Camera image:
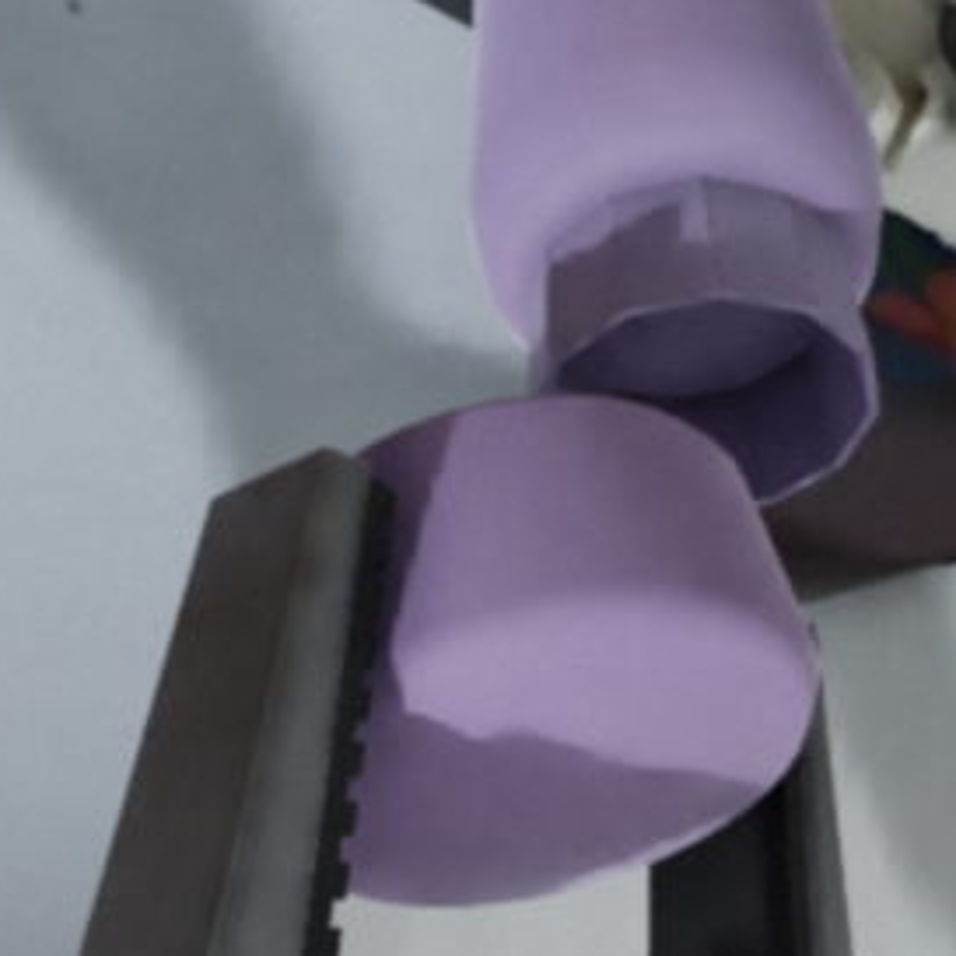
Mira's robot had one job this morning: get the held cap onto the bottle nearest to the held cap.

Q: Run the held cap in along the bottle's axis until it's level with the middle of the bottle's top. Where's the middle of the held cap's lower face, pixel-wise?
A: (511, 360)
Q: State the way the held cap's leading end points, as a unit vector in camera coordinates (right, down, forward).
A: [-0.22, -0.64, 0.73]
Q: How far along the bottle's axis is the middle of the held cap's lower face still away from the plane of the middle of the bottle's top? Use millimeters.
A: 30.6 mm
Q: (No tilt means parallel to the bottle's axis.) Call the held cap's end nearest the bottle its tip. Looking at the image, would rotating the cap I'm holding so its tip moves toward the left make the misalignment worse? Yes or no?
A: Yes
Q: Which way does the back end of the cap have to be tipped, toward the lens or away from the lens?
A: Away from the lens
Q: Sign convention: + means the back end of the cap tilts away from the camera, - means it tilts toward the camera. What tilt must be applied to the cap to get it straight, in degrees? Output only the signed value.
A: +1.7
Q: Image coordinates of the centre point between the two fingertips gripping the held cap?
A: (547, 537)
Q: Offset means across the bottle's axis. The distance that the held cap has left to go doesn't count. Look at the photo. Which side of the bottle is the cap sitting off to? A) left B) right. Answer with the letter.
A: A
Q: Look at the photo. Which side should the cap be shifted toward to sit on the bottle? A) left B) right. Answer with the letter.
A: B
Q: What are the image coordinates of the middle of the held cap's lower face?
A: (510, 560)
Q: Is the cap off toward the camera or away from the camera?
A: toward the camera
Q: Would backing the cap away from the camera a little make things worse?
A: No
